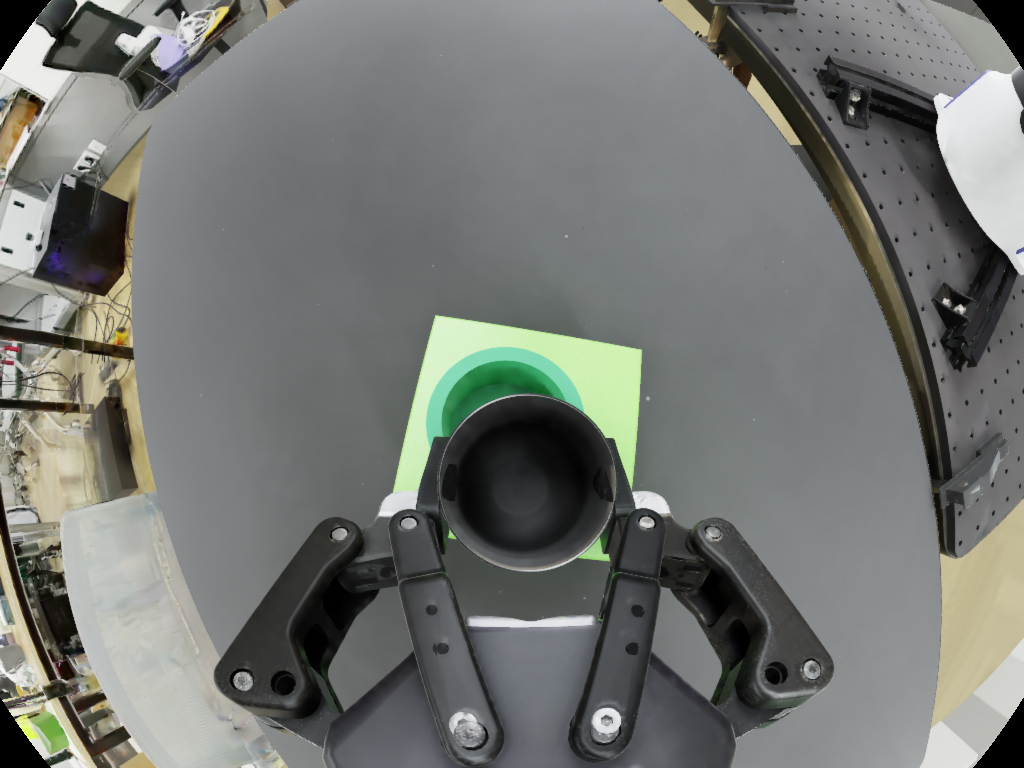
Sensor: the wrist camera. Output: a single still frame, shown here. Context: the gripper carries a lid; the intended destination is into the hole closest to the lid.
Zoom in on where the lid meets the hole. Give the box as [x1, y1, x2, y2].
[220, 250, 700, 730]
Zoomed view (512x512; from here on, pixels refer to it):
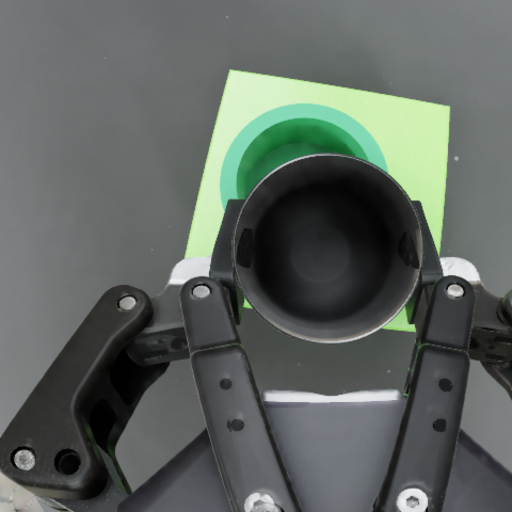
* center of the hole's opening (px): [305, 181]
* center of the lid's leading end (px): [320, 253]
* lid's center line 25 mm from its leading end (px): [323, 251]
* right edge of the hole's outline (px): [373, 182]
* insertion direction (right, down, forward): [-0.04, 0.33, 0.94]
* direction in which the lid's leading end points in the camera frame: [-0.03, 0.28, 0.96]
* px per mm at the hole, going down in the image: 2.4
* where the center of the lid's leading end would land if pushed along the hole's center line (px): [319, 254]
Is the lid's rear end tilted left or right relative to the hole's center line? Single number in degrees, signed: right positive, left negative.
-1
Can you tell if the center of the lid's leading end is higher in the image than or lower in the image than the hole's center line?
lower
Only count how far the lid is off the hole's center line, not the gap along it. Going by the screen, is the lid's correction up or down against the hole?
The correction is up on the screen.
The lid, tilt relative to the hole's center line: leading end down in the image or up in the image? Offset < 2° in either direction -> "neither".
up
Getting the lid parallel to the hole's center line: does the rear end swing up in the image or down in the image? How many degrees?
3° up
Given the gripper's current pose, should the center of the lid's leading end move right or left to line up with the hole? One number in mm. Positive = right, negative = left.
-5.8
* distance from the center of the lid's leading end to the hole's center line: 30.3 mm
